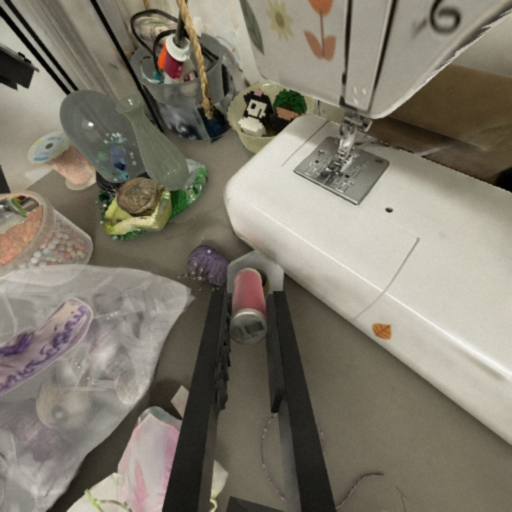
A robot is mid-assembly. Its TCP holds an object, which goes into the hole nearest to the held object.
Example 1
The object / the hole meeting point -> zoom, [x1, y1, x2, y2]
[190, 230, 300, 340]
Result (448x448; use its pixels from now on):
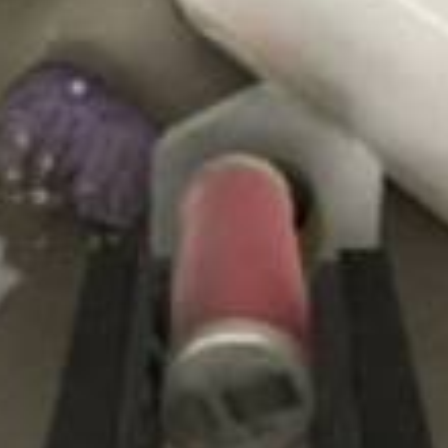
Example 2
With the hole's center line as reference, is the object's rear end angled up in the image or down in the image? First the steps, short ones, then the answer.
Leading end at (235, 205)
50 mm back along its center line: (237, 370)
If it were straight, that would be at (232, 280)
The difference has a component of 93.6 px down in the image
At about 7.44 px/mm, that's 93.6 / 7.44 = 12.6 mm
Its rear end leans asin(12.6 / 50) = 15° that way, so its leading end points up in the image
Answer: down
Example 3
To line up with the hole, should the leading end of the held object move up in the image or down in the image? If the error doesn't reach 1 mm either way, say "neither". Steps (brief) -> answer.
Leading end at (235, 205), hole at (265, 221)
Gap along the axis ≈ 10.6 mm
Pushed straight in, it lands at (236, 194)
Its miss has a component of 26.7 px up in the image
Scale that way ≈ 4.89 px/mm
Offset = 26.7 / 4.89 = 5.5 mm
Answer: down
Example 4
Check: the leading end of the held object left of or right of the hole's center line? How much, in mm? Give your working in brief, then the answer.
Leading end at (235, 205), hole at (265, 221)
Gap along the axis ≈ 10.6 mm
Pushed straight in, it lands at (236, 194)
Its miss has a component of 29.0 px left
Scale that way ≈ 4.95 px/mm
Offset = 29.0 / 4.95 = 5.9 mm
Answer: left, 5.9 mm
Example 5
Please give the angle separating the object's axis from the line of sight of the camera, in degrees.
26°
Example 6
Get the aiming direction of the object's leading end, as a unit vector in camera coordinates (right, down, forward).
[-0.04, -0.33, 0.94]
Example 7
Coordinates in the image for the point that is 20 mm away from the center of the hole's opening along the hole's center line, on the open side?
(268, 245)
